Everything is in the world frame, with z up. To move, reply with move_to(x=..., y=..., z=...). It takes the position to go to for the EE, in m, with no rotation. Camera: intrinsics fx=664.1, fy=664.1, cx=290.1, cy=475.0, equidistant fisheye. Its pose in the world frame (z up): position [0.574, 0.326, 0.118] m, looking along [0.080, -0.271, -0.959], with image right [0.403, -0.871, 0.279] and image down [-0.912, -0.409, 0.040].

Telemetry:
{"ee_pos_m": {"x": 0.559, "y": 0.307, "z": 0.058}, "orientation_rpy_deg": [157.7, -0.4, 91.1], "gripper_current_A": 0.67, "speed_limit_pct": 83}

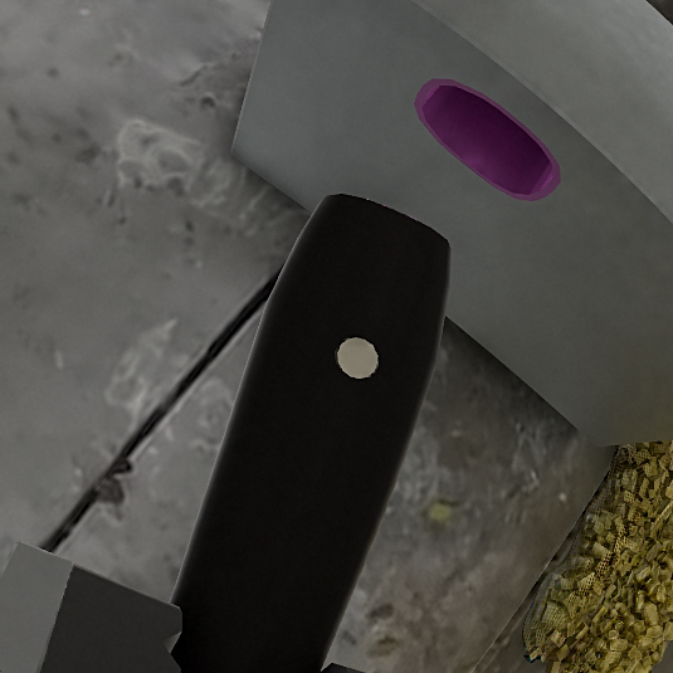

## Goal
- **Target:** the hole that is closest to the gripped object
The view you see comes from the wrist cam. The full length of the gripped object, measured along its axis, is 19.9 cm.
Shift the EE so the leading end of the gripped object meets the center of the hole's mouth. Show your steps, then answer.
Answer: Now at {"x": 0.559, "y": 0.307, "z": 0.058}
Move by {"x": 0.020, "y": -0.007, "z": -0.002}
x: 0.559 + 0.020 = 0.579
y: 0.307 - 0.007 = 0.300
z: 0.058 - 0.002 = 0.056
Answer: move_to(x=0.579, y=0.300, z=0.056)
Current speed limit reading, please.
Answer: 83%
